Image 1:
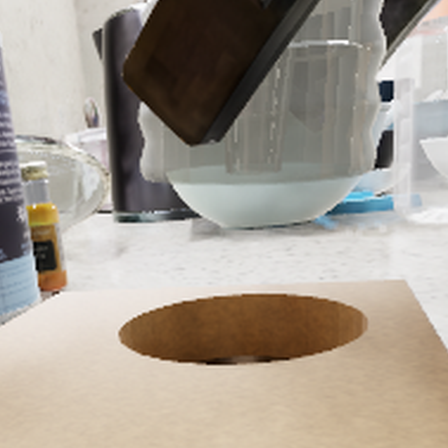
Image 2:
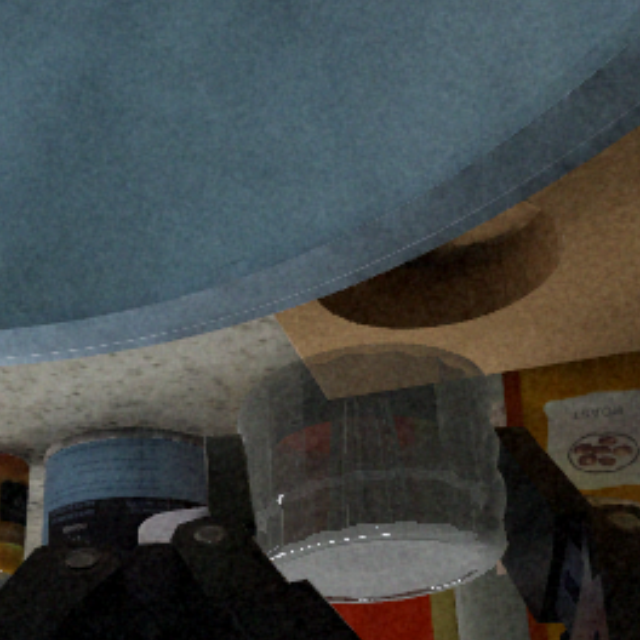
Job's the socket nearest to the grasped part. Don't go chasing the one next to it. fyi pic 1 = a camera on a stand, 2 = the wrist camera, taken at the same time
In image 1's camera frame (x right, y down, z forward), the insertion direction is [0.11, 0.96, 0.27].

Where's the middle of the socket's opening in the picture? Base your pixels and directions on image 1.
[238, 322]
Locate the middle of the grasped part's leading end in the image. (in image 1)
[252, 173]
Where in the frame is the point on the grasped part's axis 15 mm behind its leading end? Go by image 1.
[254, 100]
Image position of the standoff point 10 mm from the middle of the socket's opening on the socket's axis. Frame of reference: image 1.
[236, 275]
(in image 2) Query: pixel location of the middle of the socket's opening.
[432, 270]
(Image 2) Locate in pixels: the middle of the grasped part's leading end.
[361, 407]
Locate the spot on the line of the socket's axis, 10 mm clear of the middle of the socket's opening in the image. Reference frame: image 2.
[437, 312]
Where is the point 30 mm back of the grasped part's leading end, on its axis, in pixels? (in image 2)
[375, 548]
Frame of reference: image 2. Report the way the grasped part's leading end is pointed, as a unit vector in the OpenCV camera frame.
[-0.03, -0.92, 0.39]
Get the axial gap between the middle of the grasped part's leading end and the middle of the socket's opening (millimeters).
29.4 mm
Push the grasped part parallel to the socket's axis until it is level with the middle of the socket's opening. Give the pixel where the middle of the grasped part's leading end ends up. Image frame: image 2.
[352, 280]
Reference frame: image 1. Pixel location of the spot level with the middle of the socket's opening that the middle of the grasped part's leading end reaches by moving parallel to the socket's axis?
[258, 302]
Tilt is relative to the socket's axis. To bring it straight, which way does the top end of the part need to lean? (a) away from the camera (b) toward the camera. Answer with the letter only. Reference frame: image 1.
a
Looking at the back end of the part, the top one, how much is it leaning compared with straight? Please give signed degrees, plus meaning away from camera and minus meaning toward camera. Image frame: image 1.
-3°
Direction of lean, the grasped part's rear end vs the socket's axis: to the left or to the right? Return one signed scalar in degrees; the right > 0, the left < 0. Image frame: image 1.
4
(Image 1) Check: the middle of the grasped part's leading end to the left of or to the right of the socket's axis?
right
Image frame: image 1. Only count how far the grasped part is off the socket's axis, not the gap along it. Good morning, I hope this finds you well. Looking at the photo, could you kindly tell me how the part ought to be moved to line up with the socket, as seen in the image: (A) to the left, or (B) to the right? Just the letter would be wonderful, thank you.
A
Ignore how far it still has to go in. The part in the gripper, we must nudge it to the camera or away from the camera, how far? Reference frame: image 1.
To the camera, 16.1 mm.
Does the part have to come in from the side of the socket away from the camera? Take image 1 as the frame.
Yes
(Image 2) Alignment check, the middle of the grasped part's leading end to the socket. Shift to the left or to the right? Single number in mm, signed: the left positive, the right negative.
-16.7
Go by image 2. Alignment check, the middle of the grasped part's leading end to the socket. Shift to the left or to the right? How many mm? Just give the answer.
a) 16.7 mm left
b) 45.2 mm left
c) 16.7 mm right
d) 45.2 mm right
c
